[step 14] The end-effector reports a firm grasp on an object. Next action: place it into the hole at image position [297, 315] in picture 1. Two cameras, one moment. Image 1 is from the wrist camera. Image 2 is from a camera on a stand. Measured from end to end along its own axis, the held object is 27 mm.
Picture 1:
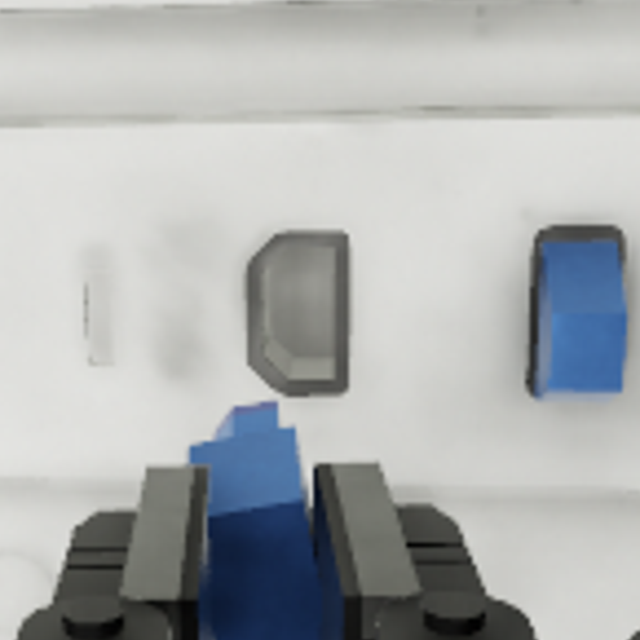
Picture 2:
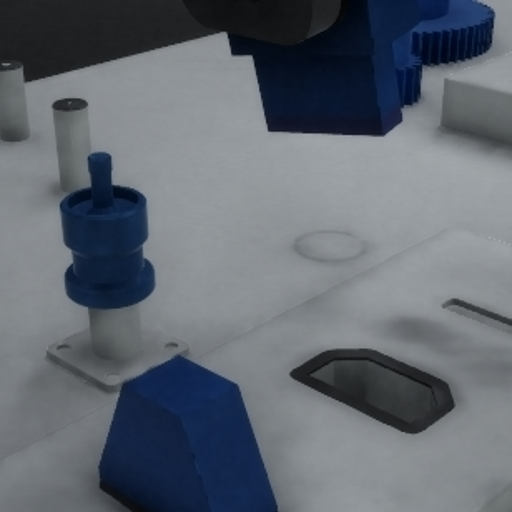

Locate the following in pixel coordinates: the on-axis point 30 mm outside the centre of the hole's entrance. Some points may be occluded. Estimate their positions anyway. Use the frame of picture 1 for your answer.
(277, 374)
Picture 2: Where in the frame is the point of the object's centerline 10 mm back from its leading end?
(326, 48)
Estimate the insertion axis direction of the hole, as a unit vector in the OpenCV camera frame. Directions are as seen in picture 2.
[0.00, 0.86, 0.51]
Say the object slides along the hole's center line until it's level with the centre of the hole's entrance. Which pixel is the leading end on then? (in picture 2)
(330, 353)
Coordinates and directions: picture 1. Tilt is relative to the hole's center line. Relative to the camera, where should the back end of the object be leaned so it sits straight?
Toward the camera
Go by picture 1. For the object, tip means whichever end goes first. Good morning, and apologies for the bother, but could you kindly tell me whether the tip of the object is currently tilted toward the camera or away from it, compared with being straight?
Toward
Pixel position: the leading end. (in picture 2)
(338, 124)
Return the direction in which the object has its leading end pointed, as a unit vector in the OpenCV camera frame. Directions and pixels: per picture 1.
[0.03, -0.49, 0.87]
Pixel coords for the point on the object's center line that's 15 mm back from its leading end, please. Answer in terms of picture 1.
(260, 536)
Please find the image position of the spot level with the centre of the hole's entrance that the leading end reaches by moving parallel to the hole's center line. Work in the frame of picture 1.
(284, 388)
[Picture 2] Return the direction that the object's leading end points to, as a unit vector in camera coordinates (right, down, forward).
[0.20, 0.85, 0.49]
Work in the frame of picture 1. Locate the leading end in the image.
(257, 472)
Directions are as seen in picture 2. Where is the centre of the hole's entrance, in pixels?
(378, 384)
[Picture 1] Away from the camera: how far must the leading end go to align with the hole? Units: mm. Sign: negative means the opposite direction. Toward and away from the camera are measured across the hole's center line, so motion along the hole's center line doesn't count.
-10.6
